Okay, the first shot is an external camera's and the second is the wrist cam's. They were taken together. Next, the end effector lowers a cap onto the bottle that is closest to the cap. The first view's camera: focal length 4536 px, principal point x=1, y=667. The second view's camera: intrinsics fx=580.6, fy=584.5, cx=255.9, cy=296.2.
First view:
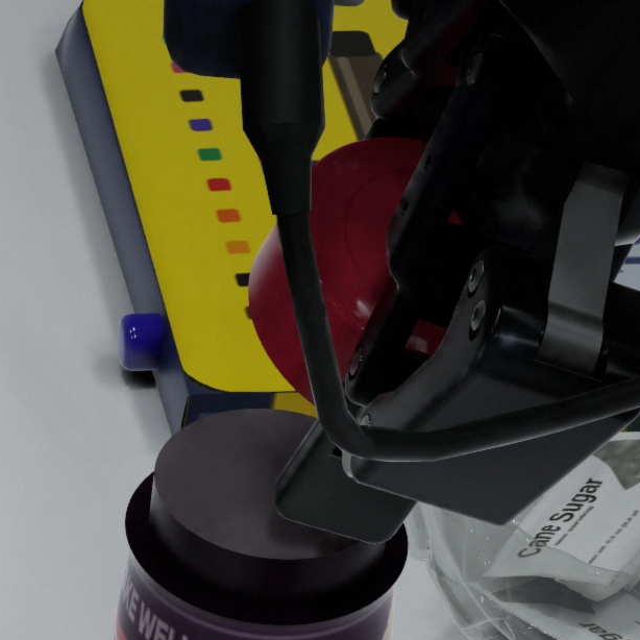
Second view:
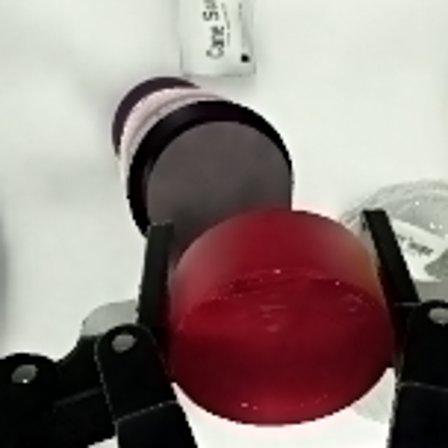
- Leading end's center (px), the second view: x=274, y=294
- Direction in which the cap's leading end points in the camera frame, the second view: [-0.06, -0.67, 0.74]
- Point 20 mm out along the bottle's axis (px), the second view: x=239, y=220
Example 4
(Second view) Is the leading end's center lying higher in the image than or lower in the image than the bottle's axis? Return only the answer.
Lower
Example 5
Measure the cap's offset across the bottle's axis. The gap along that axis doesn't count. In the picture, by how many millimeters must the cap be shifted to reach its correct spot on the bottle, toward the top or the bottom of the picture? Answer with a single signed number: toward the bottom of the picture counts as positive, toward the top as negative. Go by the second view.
-15 mm
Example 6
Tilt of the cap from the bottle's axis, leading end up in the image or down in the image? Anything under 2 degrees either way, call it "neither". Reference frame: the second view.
Up
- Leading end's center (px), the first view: x=382, y=325
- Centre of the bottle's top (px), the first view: x=273, y=482
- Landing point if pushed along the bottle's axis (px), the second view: x=239, y=247
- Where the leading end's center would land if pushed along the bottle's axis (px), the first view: x=359, y=478
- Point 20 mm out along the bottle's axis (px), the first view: x=285, y=392
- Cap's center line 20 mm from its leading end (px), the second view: x=282, y=355
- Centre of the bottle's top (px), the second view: x=222, y=199
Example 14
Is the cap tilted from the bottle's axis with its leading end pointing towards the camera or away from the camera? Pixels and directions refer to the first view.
Away
